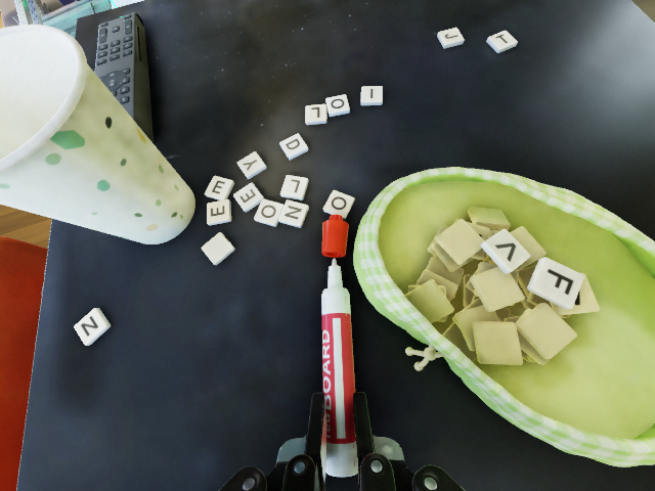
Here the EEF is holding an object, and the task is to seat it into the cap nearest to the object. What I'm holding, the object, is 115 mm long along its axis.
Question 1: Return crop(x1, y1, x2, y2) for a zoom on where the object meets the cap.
crop(290, 210, 400, 320)
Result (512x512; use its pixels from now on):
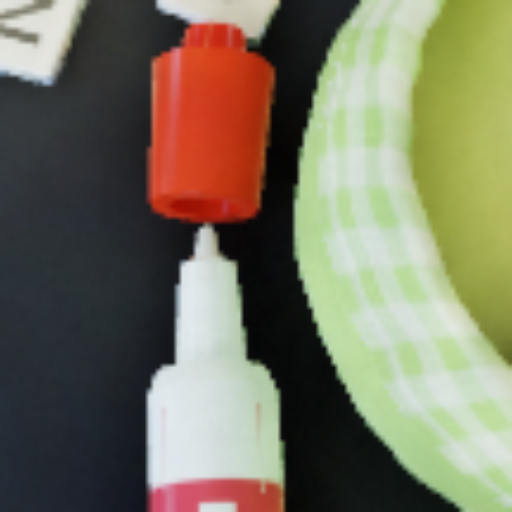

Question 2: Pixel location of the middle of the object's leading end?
(206, 227)

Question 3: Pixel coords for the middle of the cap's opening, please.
(204, 207)

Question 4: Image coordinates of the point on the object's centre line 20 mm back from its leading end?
(211, 358)

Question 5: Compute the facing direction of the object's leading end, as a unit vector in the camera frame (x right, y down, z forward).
[-0.03, -0.91, 0.42]

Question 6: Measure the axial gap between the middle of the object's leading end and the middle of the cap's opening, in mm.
2.8

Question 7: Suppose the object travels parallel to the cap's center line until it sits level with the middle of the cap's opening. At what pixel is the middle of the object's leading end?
(207, 209)

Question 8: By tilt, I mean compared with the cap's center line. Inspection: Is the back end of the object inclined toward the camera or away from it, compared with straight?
The back end is inclined 6° toward the camera.

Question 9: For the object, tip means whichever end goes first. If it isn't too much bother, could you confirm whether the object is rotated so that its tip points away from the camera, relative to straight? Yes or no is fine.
Yes

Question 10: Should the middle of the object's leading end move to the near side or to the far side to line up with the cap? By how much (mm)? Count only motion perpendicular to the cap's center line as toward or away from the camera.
Can't tell exactly from this view: probably between 10.0 mm to the near side and 1.0 mm to the far side. I'd look again from closer, or from another side.

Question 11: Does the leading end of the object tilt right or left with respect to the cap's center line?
left

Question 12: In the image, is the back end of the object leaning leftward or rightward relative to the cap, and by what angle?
Rightward, 5°

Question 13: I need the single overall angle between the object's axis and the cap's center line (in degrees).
8
